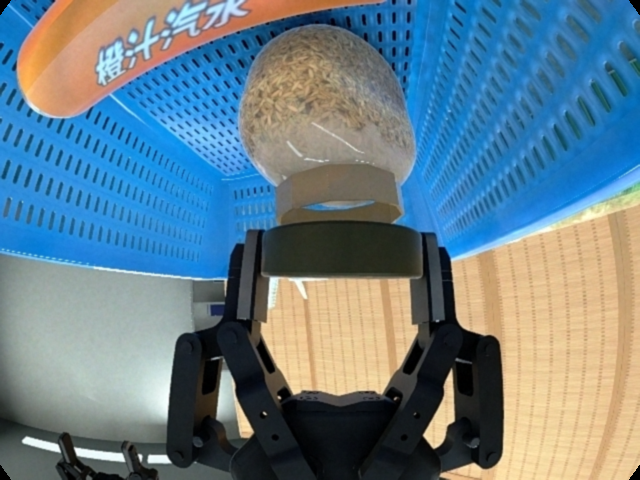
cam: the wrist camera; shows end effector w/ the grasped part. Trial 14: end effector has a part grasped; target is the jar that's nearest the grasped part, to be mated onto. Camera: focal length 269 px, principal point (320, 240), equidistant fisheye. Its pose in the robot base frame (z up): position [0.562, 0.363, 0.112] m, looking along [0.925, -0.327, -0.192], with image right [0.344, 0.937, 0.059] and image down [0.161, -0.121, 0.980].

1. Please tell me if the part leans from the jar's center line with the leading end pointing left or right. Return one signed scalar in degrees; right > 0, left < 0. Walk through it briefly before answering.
Leading end at (342, 236)
10 mm back along its center line: (342, 260)
If it were straight, that would be at (344, 260)
The difference has a component of 2.0 px left
At about 2.42 px/mm, that's 2.0 / 2.42 = 0.8 mm
Its rear end leans asin(0.8 / 10) = 5° that way, so its leading end points right
Final answer: +5

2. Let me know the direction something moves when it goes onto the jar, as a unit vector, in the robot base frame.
[0.00, 0.00, -1.00]

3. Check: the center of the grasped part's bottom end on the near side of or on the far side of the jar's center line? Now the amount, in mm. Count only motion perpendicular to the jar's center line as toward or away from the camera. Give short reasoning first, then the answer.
Leading end at (342, 236), jar at (340, 220)
Gap along the axis ≈ 9.1 mm
Pushed straight on, it lands at (340, 215)
Its miss has a component of 5.1 px to the near side
Scale that way ≈ 0.6 px/mm
Offset = 5.1 / 0.6 = 8.5 mm
Final answer: 8.5 mm to the near side

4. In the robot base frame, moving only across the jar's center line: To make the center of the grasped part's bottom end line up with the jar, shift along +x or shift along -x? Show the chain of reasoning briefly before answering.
Move right ≈ -0.2 mm, along [0.25, 0.97, 0.00]
Move to the far side ≈ 8.4 mm, along [0.97, -0.25, 0.00]
x: -0.2 × 0.25 + 8.4 × 0.97 = 8.1 mm
Final answer: +x

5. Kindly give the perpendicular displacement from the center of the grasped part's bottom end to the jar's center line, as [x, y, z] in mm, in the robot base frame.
[8.1, -2.3, 0.0]

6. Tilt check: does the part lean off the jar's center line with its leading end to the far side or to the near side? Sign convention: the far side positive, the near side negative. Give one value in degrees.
-2

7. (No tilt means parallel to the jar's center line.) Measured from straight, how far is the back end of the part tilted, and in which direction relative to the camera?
2°, away from the camera
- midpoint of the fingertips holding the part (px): (341, 239)
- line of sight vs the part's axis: 81°
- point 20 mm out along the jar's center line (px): (343, 264)
